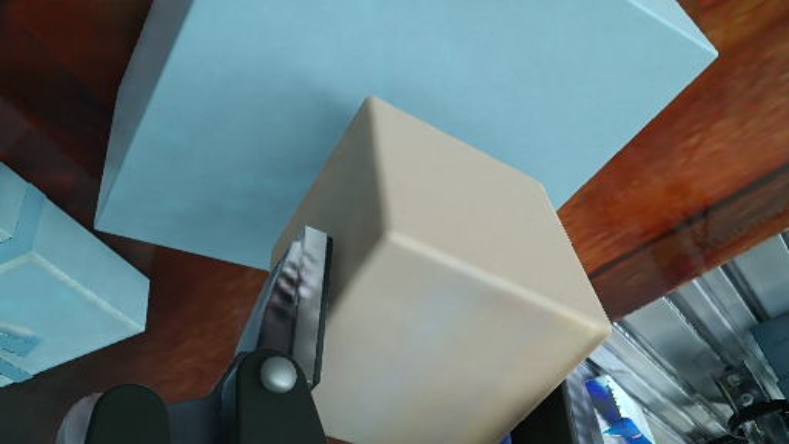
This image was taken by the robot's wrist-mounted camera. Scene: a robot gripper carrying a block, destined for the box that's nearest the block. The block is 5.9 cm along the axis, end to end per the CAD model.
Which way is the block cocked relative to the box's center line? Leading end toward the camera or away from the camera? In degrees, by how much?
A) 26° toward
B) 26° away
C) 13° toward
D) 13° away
D
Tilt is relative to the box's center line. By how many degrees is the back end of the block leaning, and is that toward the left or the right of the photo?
2°, toward the left.
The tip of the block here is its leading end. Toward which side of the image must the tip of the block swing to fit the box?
Left
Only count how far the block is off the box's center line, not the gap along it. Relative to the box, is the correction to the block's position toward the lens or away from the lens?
Away from the lens
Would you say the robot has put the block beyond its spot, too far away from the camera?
No
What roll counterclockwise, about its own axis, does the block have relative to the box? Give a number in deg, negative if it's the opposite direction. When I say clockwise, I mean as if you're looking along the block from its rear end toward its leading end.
-1
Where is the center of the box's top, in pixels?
(397, 145)
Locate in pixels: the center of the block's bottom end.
(404, 216)
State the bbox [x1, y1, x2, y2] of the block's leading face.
[269, 90, 543, 314]
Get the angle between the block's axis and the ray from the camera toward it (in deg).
36°
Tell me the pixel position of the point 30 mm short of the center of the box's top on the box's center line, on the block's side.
(414, 215)
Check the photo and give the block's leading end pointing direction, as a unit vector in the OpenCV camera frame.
[-0.09, -0.58, 0.81]
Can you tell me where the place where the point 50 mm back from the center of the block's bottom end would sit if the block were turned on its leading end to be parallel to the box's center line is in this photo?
(439, 372)
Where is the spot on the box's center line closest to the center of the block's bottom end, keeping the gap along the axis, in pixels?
(414, 216)
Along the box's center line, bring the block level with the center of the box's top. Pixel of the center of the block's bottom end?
(388, 144)
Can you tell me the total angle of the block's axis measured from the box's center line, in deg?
13°
